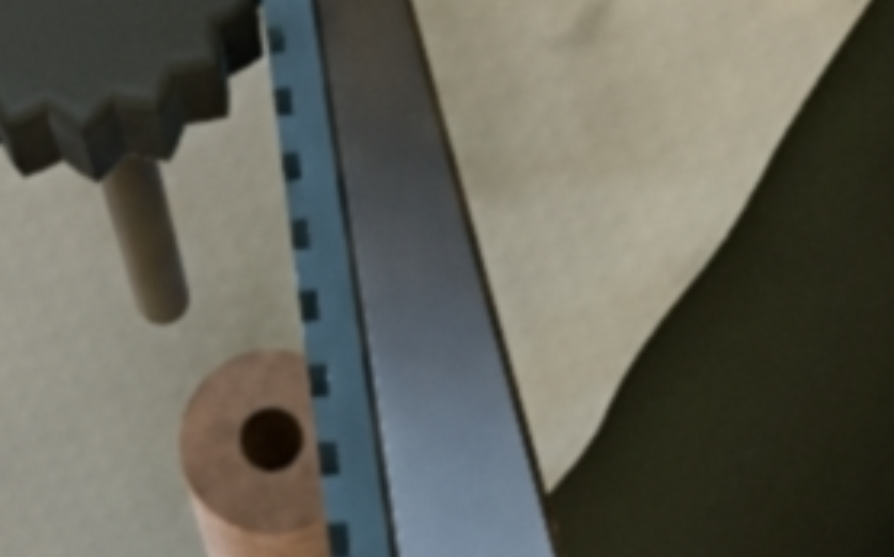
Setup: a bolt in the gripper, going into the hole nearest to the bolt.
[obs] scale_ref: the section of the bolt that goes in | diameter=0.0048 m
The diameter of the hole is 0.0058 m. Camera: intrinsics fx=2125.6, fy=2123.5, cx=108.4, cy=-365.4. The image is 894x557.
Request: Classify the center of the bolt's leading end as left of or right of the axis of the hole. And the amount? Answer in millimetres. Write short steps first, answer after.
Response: Leading end at (163, 300), hole at (271, 439)
Gap along the axis ≈ 24.4 mm
Pushed straight in, it lands at (192, 406)
Its miss has a component of 69.6 px left
Scale that way ≈ 10.53 px/mm
Offset = 69.6 / 10.53 = 6.6 mm
Answer: Left, 6.6 mm

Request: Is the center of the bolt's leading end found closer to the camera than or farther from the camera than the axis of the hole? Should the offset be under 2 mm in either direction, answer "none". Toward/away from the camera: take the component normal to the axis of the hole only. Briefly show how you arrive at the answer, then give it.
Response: Leading end at (163, 300), hole at (271, 439)
Gap along the axis ≈ 24.4 mm
Pushed straight in, it lands at (192, 406)
Its miss has a component of 50.6 px farther from the camera
Scale that way ≈ 10.47 px/mm
Offset = 50.6 / 10.47 = 4.8 mm
Answer: Farther

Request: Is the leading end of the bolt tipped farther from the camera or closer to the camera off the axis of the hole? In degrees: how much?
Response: Farther, 3°
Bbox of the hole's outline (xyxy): [240, 408, 302, 470]
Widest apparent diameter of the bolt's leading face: 55 px
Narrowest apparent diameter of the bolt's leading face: 53 px
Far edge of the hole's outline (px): (263, 409)
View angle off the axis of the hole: 21°
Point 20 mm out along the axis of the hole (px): (254, 354)
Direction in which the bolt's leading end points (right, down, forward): [0.12, 0.62, 0.78]
